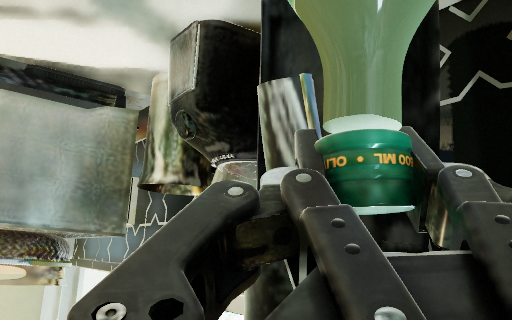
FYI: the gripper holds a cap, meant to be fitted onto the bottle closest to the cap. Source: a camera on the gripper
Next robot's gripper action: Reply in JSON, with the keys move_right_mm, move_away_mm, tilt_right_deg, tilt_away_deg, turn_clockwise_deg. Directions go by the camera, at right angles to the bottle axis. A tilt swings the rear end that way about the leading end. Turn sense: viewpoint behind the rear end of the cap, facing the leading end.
{"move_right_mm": 0.1, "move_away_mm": -0.3, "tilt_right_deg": -4, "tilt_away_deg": -2, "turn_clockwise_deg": 0}
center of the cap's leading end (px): [361, 140]
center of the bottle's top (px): [361, 127]
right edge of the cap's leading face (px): [410, 136]
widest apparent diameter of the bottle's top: 79 px
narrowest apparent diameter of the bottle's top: 22 px

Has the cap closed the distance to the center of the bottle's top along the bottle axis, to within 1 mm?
no
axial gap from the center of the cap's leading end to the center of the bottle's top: 0.44 cm
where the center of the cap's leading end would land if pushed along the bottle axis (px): [361, 127]
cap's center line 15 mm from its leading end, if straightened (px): [360, 185]
